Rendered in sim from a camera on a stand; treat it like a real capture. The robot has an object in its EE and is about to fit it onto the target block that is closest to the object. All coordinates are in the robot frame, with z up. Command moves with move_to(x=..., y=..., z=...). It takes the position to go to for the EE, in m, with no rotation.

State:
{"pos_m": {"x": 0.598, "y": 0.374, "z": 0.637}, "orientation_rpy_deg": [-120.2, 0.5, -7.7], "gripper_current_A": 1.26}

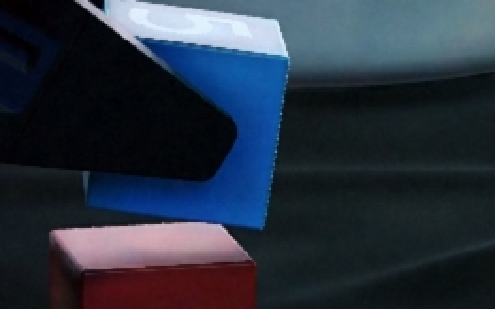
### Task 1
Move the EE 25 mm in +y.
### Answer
move_to(x=0.598, y=0.399, z=0.637)
